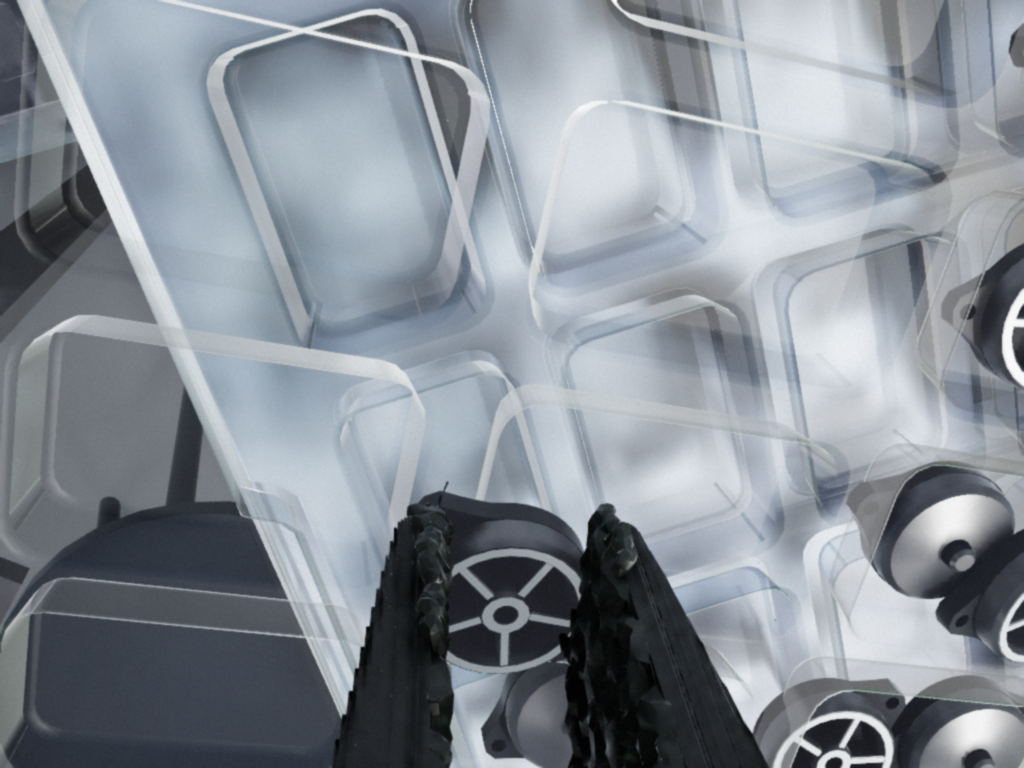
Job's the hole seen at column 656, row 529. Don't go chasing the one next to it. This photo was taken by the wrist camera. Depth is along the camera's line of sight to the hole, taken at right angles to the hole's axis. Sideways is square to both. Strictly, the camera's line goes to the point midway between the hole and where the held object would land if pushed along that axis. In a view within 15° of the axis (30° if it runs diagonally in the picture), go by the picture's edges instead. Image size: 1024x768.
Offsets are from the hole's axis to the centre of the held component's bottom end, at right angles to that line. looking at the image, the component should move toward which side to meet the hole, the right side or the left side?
the right side
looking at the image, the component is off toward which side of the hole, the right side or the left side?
the left side
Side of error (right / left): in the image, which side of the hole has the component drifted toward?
Left
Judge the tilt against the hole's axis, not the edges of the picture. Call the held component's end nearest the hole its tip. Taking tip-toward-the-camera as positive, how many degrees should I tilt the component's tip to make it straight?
-8 degrees
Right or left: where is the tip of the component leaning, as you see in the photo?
right
